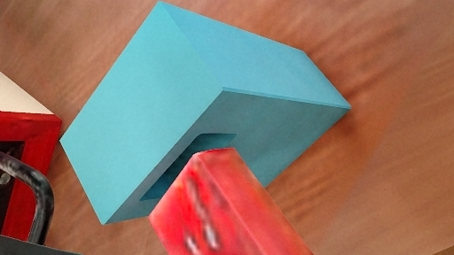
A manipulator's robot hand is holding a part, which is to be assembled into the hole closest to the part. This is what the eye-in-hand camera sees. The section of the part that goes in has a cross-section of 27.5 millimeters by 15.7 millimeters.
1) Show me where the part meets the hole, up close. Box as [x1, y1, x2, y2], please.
[50, 35, 270, 255]
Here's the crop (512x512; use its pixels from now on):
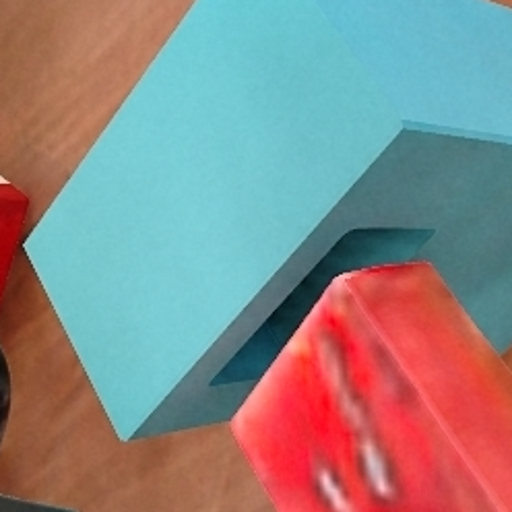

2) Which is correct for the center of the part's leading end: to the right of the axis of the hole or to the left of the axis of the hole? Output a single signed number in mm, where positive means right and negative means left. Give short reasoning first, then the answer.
Leading end at (325, 340), hole at (322, 307)
Gap along the axis ≈ 3.8 mm
Pushed straight in, it lands at (309, 314)
Its miss has a component of 15.1 px left
Scale that way ≈ 8.55 px/mm
Offset = 15.1 / 8.55 = 1.8 mm
Answer: -1.8

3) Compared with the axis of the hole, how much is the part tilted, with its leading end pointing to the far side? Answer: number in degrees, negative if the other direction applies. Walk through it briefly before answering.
If it were straight, the part would be seen about 70° from end-on
It's seen about 67° from end-on
Its back end leans 70 - 67 = 3° to the near side, so its leading end points to the far side
Answer: 3

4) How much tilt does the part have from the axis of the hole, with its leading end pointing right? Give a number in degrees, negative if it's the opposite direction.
-1

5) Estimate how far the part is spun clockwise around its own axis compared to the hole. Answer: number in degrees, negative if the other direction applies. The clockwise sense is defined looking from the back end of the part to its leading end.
-7

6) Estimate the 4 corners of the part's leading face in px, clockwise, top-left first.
(333, 268), (430, 255), (319, 398), (222, 423)

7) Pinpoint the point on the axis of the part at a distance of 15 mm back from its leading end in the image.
(394, 445)

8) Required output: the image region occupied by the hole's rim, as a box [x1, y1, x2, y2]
[205, 227, 439, 387]

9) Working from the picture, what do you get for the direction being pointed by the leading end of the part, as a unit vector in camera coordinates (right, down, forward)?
[-0.54, -0.72, 0.43]

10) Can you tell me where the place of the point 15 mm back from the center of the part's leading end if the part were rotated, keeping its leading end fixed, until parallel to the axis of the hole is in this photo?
(392, 448)
